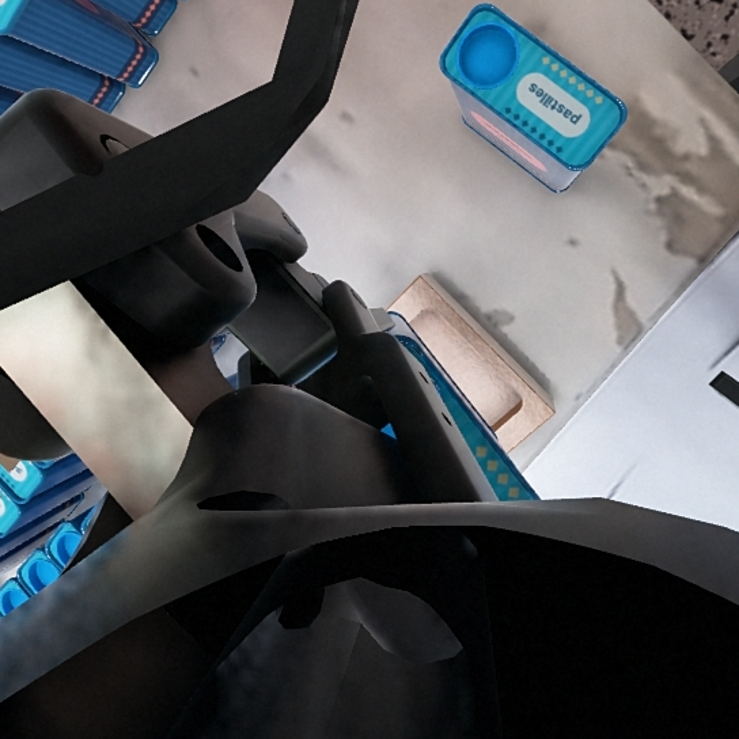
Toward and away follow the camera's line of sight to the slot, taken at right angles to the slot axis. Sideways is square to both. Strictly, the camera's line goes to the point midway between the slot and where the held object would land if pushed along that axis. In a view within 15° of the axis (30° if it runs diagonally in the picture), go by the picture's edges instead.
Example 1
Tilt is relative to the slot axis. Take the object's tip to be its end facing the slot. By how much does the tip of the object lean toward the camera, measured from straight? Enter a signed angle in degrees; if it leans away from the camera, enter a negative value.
-11.4°
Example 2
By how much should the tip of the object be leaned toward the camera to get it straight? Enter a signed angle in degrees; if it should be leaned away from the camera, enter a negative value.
11.4°
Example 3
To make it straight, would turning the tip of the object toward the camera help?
Yes
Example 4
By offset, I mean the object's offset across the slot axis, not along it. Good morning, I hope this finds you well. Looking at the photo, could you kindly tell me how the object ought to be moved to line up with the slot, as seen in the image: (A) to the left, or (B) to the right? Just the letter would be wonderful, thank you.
B
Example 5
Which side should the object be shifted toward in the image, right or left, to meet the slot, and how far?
Right, 10.5 mm
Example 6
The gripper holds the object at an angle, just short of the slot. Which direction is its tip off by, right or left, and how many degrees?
Left, 12.2 degrees
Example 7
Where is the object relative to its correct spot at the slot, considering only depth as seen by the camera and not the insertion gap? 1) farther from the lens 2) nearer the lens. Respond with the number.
2
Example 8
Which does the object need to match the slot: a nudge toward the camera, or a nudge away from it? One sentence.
It needs a nudge away from the camera.
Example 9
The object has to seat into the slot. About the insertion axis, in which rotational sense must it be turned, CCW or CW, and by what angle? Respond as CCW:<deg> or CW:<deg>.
CCW:7.4
